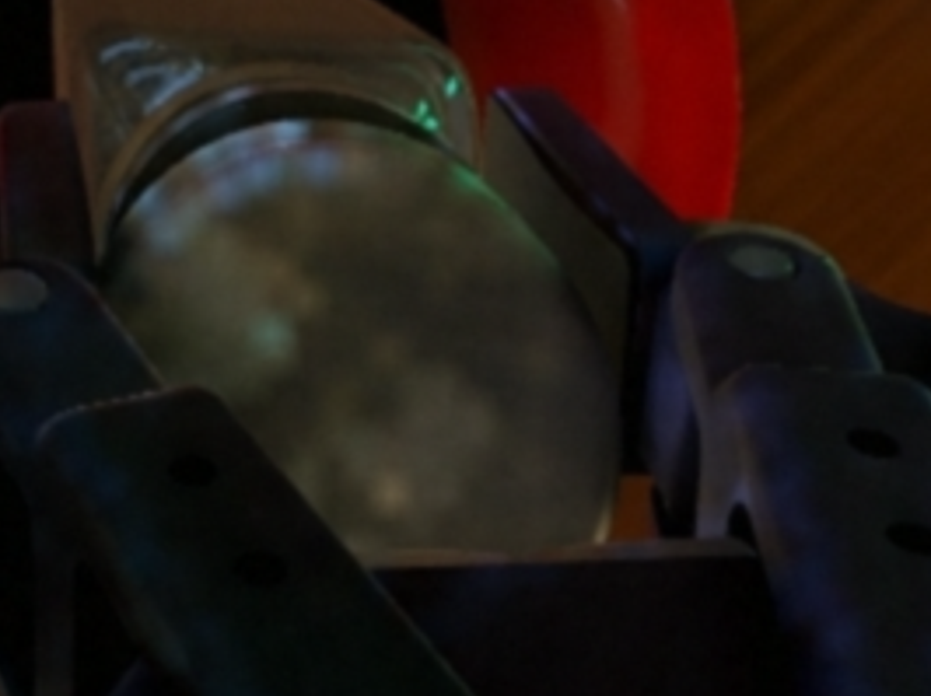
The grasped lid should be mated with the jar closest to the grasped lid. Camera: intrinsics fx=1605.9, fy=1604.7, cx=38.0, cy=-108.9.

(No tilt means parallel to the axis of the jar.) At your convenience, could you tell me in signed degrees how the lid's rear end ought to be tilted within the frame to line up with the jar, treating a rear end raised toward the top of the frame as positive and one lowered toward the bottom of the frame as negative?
-4°
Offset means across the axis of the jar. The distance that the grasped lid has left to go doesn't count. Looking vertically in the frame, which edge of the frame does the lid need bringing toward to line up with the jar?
The top edge
